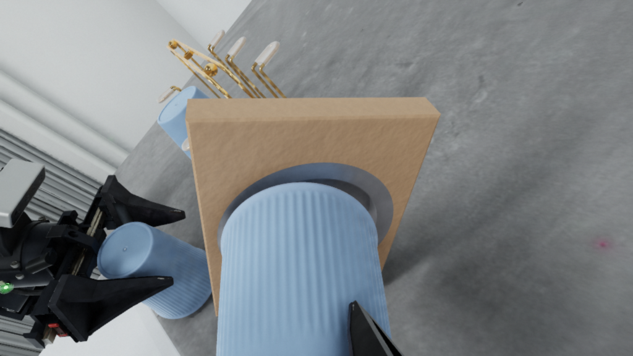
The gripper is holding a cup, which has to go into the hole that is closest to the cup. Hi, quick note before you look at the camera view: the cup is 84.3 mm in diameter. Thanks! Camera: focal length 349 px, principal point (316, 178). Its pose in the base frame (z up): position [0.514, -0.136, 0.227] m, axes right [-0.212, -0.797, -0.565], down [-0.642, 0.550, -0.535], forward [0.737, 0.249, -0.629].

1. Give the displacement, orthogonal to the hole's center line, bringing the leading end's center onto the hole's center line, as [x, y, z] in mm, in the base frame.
[0.0, 0.5, -15.6]

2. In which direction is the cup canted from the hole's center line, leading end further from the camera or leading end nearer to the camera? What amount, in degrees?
11 deg further

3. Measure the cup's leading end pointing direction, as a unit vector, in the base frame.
[0.97, -0.01, -0.23]

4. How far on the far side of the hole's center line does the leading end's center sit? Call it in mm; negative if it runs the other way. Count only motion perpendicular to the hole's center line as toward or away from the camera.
-14.0

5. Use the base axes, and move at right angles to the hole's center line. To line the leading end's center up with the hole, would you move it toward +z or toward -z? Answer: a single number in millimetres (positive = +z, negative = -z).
-15.6

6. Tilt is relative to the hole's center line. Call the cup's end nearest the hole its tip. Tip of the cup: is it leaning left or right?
Right.

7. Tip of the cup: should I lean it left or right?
Left.
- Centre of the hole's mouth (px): (309, 232)
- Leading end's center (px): (300, 247)
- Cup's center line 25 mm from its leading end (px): (302, 282)
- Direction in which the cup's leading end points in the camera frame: [-0.07, -0.51, 0.86]
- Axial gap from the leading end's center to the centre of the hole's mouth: 19.9 mm
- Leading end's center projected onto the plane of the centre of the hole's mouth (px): (294, 220)
